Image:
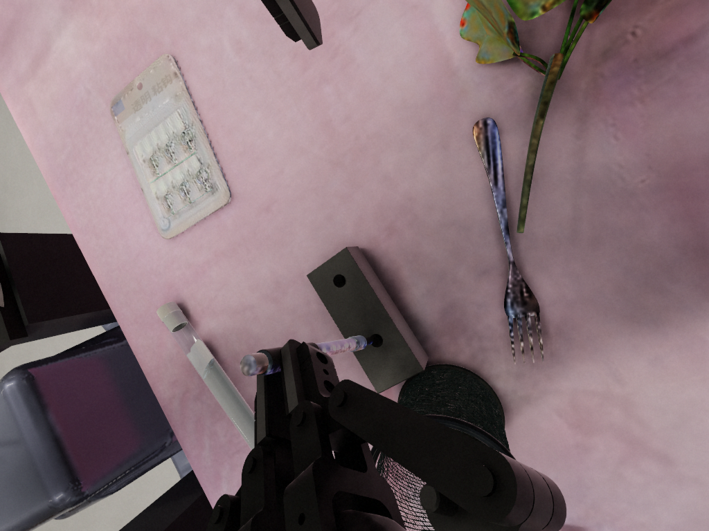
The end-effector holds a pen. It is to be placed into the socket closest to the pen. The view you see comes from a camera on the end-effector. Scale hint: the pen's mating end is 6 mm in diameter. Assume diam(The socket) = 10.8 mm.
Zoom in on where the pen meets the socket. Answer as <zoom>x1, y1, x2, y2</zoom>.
<zoom>330, 280, 430, 380</zoom>
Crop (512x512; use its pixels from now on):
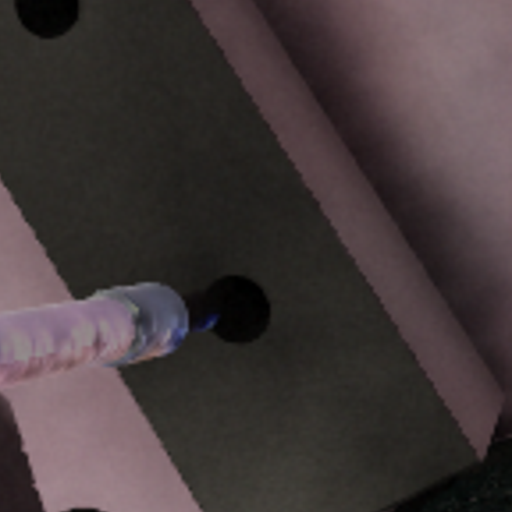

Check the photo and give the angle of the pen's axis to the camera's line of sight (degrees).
20

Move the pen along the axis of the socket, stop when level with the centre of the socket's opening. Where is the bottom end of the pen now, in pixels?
[207, 305]

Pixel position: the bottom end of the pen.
[203, 309]

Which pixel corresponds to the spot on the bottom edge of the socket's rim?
[235, 344]

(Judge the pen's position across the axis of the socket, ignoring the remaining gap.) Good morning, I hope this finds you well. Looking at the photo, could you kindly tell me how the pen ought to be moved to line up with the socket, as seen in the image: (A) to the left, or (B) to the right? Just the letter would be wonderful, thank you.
B

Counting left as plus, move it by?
-4.6 mm

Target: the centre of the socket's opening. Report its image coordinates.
[236, 309]

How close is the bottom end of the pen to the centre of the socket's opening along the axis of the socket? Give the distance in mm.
1.9 mm

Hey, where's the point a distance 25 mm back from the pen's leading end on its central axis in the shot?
[142, 321]

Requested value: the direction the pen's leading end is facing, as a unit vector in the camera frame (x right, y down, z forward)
[0.39, 0.14, 0.91]

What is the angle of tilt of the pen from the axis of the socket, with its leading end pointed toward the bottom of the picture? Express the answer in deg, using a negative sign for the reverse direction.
12

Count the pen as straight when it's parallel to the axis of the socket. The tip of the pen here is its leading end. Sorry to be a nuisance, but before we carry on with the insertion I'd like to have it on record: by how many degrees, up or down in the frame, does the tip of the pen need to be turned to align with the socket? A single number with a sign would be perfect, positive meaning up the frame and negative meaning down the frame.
+12°

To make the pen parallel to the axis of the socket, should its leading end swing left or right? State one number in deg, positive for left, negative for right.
4

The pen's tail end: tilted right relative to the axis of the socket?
no
